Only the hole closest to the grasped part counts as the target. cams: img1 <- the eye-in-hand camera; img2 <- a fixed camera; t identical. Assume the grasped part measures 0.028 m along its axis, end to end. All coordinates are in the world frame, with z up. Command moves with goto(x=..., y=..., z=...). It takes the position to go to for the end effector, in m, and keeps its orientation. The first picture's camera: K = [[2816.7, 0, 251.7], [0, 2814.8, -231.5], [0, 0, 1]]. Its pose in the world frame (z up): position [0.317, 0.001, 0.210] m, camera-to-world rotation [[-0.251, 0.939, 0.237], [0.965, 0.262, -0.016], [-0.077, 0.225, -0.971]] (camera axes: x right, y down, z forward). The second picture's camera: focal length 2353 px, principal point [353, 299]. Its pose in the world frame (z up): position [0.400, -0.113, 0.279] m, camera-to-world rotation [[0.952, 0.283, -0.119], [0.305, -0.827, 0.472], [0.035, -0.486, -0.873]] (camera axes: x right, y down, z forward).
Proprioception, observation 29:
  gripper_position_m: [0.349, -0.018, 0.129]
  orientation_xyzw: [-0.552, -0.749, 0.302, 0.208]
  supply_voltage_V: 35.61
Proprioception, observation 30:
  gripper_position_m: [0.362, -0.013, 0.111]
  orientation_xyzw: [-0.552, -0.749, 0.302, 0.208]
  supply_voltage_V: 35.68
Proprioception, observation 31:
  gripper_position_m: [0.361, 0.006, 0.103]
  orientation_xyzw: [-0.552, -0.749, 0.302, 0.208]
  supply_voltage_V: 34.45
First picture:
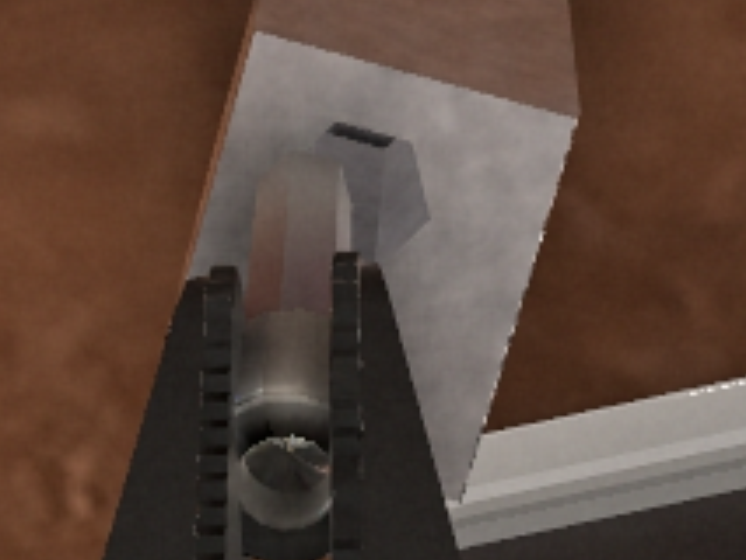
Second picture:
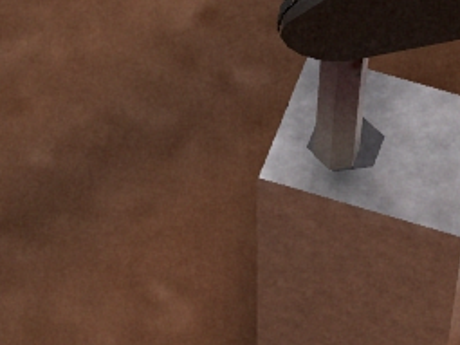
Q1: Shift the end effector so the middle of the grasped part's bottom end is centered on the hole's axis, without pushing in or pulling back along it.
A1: goto(x=0.361, y=0.008, z=0.103)
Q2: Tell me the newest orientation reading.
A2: [-0.552, -0.749, 0.302, 0.208]
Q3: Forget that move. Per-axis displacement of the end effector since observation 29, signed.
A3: [0.012, 0.024, -0.026]
